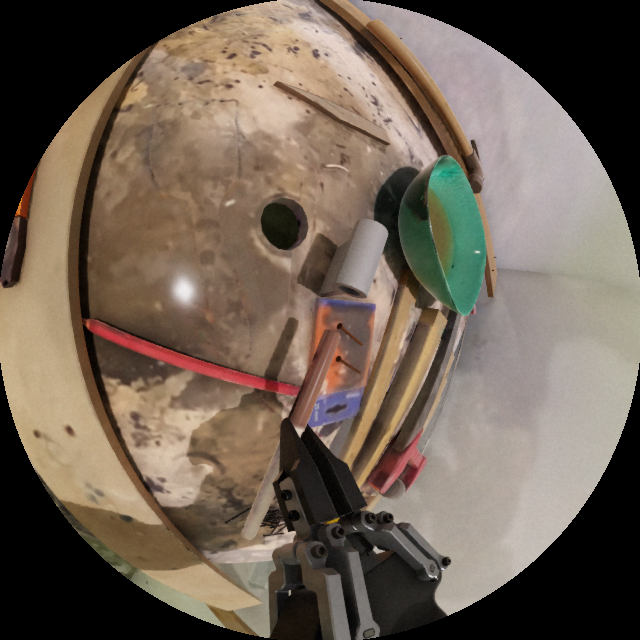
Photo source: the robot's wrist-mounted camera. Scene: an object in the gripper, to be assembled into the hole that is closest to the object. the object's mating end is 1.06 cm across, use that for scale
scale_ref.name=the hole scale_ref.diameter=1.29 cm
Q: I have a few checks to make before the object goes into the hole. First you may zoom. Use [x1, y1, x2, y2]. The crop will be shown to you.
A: [270, 240, 400, 370]
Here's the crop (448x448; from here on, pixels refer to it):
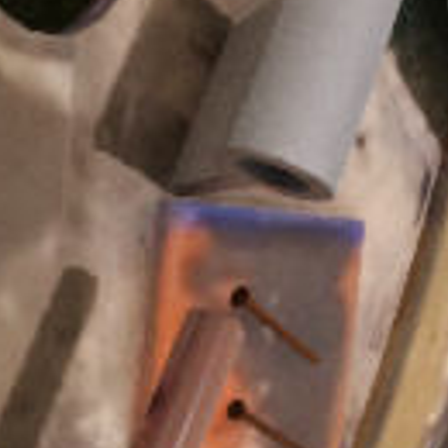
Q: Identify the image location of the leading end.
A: (218, 315)
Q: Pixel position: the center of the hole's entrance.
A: (273, 175)
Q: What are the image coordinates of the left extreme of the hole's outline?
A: (235, 161)
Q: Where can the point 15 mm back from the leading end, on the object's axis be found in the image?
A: (183, 402)
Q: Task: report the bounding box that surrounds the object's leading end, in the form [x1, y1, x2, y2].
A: [189, 303, 246, 326]
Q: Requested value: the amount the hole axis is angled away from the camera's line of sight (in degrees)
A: 75°
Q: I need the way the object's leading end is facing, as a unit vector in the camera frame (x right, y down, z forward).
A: [0.37, -0.92, 0.16]
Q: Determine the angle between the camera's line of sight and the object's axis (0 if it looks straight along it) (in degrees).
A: 82°
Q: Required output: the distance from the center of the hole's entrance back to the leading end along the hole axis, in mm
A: 24.6 mm
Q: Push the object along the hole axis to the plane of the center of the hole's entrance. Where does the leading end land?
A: (271, 174)
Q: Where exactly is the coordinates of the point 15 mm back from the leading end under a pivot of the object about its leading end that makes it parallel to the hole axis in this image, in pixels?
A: (184, 402)
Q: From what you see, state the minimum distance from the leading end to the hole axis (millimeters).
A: 0.3 mm
